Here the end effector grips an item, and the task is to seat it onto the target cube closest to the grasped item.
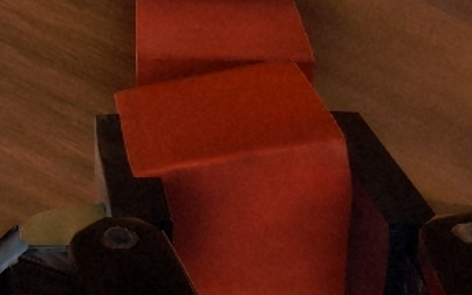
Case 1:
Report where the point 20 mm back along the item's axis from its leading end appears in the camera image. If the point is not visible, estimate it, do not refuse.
(238, 210)
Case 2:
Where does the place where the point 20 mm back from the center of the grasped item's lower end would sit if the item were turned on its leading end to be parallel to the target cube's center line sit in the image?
(223, 219)
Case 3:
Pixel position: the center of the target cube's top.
(222, 139)
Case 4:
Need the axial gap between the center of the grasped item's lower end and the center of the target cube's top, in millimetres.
3
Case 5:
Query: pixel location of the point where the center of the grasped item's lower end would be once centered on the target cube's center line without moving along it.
(223, 147)
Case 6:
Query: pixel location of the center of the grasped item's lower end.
(215, 153)
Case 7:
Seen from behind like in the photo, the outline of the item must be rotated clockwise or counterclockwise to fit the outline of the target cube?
clockwise
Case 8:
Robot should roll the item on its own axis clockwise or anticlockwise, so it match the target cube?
clockwise
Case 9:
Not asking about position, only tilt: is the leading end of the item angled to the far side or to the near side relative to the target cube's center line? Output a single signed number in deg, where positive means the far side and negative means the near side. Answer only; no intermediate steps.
3
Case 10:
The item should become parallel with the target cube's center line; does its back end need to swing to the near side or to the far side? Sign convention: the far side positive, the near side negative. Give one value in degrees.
3
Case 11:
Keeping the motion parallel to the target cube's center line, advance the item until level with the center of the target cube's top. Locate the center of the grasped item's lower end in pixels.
(214, 144)
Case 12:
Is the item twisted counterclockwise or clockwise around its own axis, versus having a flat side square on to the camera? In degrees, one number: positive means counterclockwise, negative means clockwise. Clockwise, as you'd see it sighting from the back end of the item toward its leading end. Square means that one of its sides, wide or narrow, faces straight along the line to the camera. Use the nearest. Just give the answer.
-11
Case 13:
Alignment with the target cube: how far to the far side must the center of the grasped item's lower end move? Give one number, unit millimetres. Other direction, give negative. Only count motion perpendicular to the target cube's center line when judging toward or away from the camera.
-1
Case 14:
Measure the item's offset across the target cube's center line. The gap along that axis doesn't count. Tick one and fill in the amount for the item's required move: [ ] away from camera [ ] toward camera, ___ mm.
Toward camera, 1 mm
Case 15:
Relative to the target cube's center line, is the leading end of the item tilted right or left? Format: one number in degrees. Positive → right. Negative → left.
-7
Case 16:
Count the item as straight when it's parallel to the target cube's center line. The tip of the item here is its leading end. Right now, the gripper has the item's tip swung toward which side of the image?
Left
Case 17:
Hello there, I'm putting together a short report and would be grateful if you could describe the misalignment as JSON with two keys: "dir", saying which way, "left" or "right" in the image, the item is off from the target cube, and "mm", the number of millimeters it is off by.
{"dir": "left", "mm": 1}
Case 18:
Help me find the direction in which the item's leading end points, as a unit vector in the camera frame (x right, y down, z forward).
[-0.02, -0.31, 0.95]
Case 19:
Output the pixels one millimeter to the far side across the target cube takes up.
5.3
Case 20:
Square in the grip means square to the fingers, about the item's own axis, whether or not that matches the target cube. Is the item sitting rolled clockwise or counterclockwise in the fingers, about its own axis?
counterclockwise
